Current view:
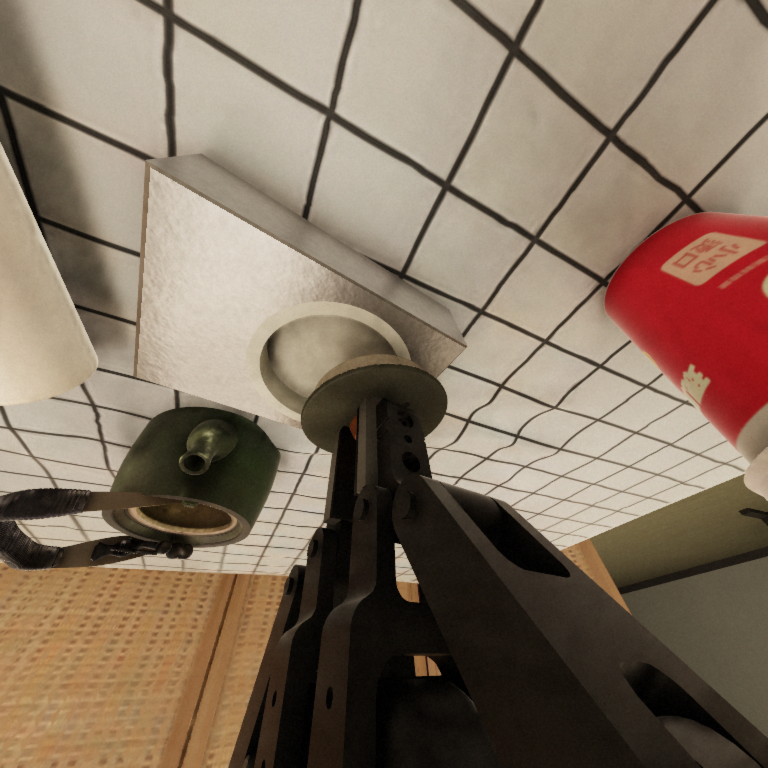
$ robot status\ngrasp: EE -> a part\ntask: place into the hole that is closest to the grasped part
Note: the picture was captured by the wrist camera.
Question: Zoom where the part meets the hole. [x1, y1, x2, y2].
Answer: [160, 230, 570, 640]
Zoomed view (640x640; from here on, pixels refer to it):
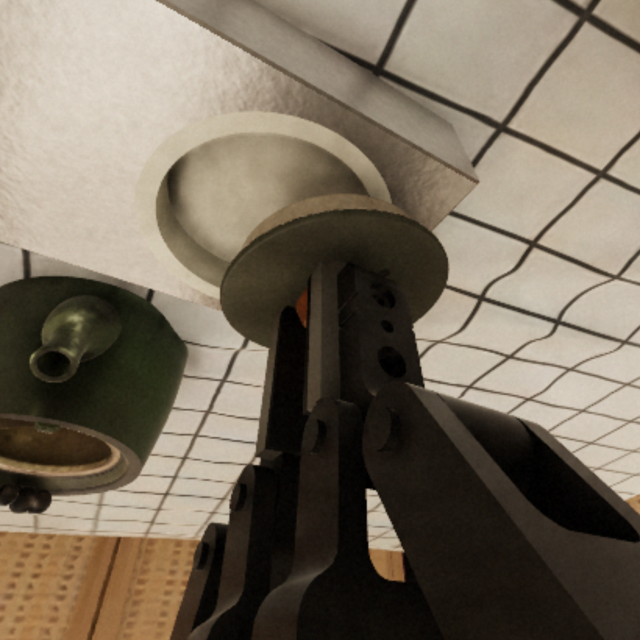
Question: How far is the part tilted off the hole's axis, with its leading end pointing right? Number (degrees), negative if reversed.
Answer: -7
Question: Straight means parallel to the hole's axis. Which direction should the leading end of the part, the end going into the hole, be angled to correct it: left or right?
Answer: right
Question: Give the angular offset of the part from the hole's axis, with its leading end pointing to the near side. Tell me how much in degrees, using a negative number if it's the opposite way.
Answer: +4
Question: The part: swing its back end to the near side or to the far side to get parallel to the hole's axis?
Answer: Near side
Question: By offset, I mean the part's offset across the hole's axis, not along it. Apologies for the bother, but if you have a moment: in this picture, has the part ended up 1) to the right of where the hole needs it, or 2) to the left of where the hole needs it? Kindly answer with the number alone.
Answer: 1
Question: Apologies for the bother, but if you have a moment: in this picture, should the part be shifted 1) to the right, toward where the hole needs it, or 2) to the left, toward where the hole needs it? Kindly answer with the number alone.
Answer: 2
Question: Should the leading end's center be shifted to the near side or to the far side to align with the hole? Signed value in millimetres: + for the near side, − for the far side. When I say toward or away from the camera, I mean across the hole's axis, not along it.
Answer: +3
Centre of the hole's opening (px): (268, 229)
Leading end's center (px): (331, 261)
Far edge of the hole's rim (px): (270, 298)
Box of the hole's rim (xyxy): [155, 132, 374, 298]
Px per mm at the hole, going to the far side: 2.6
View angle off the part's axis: 50°
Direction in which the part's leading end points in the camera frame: [-0.17, -0.72, 0.67]
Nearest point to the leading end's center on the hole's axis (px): (266, 249)
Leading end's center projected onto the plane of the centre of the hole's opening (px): (331, 241)
